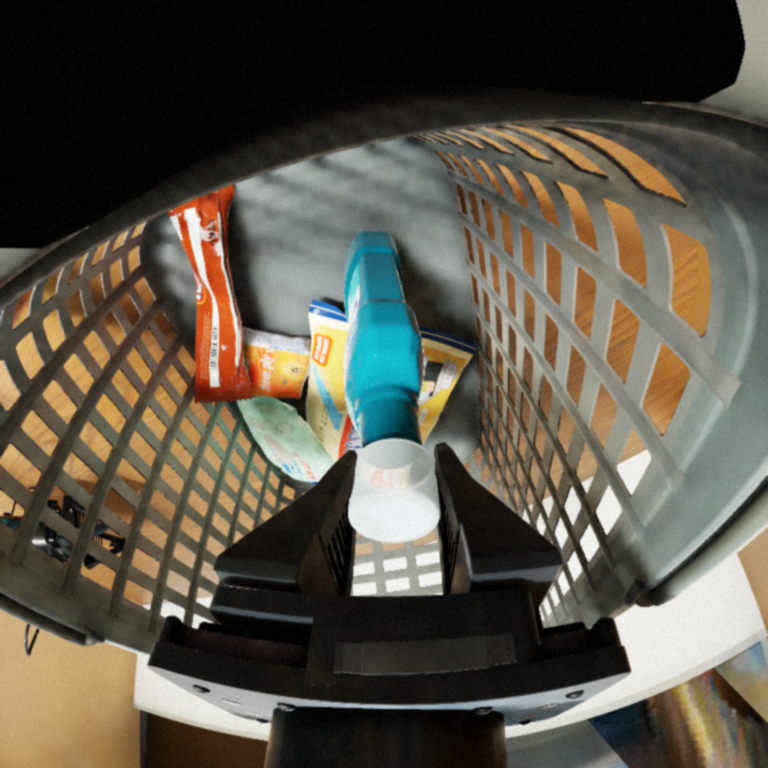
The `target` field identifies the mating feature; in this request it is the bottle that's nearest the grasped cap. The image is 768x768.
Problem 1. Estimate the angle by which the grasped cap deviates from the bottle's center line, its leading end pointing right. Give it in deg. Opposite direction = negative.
5

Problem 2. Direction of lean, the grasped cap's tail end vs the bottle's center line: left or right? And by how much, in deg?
5° left

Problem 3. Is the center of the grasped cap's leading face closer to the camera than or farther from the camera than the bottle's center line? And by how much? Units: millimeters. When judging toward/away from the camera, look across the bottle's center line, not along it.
0.0 mm

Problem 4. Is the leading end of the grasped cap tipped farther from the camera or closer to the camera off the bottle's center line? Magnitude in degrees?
7° farther

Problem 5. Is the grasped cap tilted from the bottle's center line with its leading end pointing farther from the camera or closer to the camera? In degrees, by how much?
7° farther
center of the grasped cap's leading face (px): [394, 466]
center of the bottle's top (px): [392, 453]
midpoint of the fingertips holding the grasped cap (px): [394, 457]
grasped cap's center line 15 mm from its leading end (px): [394, 495]
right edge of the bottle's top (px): [423, 449]
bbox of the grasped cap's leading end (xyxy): [353, 437, 434, 491]
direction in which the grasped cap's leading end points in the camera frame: [0.02, -0.59, 0.81]

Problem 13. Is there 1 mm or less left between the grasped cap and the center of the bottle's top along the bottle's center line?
no
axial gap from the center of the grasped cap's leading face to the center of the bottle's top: 6.6 mm
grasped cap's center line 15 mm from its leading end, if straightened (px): [397, 498]
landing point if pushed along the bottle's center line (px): [392, 453]
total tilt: 9°
